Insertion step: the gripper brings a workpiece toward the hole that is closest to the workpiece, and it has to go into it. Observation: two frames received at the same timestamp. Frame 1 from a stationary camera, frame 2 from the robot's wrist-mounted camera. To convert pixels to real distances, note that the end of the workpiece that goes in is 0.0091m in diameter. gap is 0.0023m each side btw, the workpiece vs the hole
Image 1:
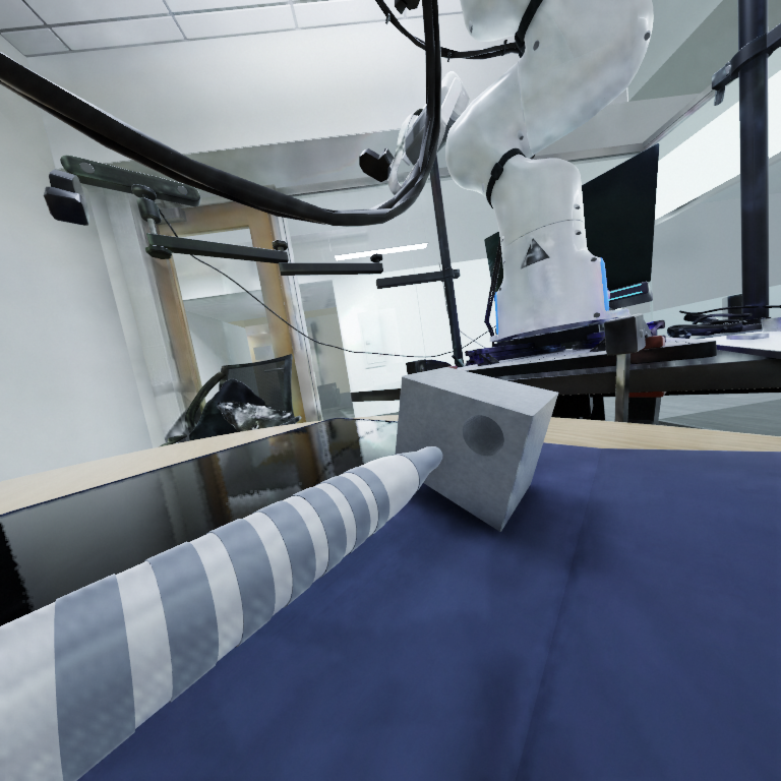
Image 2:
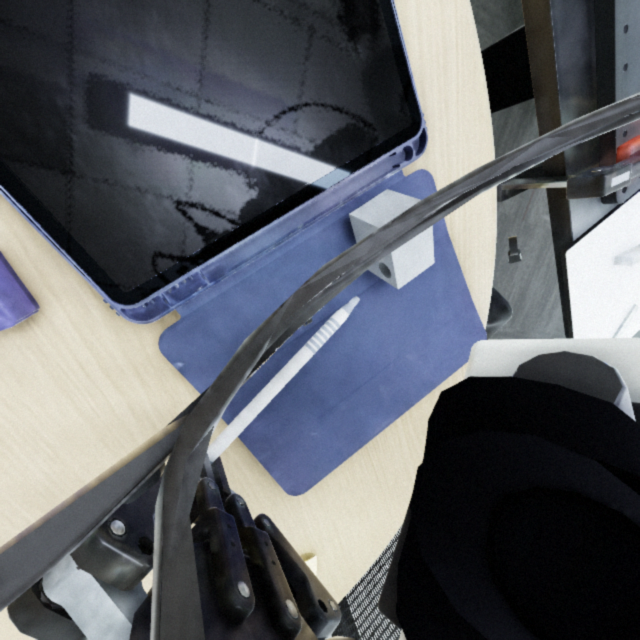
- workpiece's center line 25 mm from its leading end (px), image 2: (334, 322)
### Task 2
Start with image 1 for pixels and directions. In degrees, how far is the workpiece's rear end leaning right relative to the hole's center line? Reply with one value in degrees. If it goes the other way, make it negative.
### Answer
7
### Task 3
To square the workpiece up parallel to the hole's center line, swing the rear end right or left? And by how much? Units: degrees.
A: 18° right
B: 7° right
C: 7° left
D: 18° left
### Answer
C
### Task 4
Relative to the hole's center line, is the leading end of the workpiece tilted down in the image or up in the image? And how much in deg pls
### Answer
8° down
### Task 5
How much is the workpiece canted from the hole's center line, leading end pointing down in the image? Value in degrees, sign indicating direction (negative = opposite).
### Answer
8
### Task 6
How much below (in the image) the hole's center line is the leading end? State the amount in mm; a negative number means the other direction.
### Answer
-6
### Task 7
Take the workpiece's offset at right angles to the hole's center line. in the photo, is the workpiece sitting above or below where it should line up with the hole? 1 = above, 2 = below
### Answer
1
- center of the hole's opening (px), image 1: (481, 435)
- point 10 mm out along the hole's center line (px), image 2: (374, 278)
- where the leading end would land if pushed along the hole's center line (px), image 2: (390, 274)
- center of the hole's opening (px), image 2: (384, 270)
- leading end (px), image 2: (358, 297)
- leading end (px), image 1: (436, 454)
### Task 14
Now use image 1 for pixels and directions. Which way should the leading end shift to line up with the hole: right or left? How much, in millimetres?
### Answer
1 mm left
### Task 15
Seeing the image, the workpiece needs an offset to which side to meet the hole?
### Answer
The left
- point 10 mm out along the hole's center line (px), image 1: (467, 445)
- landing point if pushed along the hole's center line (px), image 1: (487, 420)
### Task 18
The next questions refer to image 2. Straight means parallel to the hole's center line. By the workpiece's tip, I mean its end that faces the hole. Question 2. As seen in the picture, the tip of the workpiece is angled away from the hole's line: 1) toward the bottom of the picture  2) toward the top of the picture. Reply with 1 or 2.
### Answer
2
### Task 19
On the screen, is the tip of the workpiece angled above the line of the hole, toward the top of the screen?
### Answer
Yes
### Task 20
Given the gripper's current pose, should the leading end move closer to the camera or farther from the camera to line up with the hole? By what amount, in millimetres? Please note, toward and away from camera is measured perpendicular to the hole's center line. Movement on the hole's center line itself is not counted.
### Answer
3 mm farther
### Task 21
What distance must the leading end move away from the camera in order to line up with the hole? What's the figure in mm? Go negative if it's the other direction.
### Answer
3
